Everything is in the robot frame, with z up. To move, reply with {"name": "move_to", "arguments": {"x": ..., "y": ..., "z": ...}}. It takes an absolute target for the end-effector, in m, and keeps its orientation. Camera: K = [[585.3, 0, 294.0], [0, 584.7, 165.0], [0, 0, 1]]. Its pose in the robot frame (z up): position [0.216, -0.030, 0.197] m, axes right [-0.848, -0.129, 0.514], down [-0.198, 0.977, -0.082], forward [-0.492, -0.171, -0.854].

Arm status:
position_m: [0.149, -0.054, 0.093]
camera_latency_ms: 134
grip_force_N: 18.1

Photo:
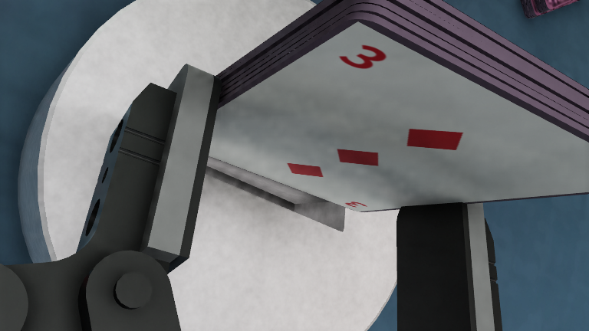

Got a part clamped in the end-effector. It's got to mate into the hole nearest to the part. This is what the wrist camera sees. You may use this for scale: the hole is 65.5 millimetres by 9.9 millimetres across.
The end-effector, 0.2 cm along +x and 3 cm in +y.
{"name": "move_to", "arguments": {"x": 0.151, "y": -0.024, "z": 0.093}}
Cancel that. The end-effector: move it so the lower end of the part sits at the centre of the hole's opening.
{"name": "move_to", "arguments": {"x": 0.142, "y": -0.053, "z": 0.077}}
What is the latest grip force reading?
18.1 N
